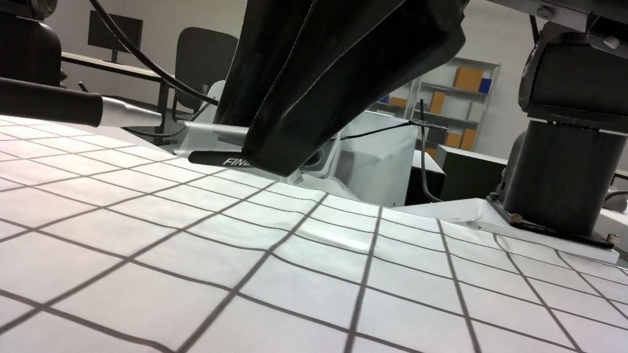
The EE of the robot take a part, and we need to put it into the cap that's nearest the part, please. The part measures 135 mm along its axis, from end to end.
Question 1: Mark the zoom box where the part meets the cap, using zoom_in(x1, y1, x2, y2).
zoom_in(40, 50, 210, 220)
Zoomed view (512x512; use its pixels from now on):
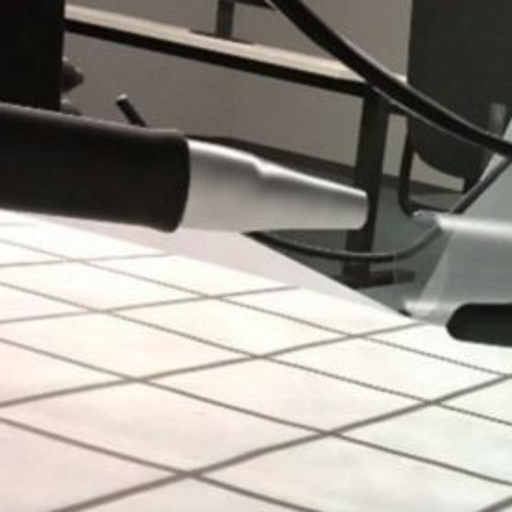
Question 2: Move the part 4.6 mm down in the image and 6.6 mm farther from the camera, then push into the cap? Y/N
No. That move goes the wrong way. Tilt the part's rear end 2.7° down in the image and 10.0° closer to the camera, pivoting on its leading end. Shift the part 4.6 mm down in the image and 6.6 mm closer to the camera. Then push it straight in.
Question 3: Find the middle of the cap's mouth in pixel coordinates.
(420, 264)
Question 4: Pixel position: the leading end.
(363, 210)
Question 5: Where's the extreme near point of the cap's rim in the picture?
(447, 267)
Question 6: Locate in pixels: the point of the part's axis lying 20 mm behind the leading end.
(113, 173)
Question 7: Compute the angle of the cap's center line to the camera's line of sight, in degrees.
60.1°
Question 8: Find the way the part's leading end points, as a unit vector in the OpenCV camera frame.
[0.77, 0.05, 0.64]
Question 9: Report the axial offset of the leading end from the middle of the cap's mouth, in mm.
2.2 mm
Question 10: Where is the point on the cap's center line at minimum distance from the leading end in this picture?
(397, 263)
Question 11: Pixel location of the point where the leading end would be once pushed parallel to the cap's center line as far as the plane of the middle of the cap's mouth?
(386, 212)
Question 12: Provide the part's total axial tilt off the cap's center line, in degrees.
10.4°
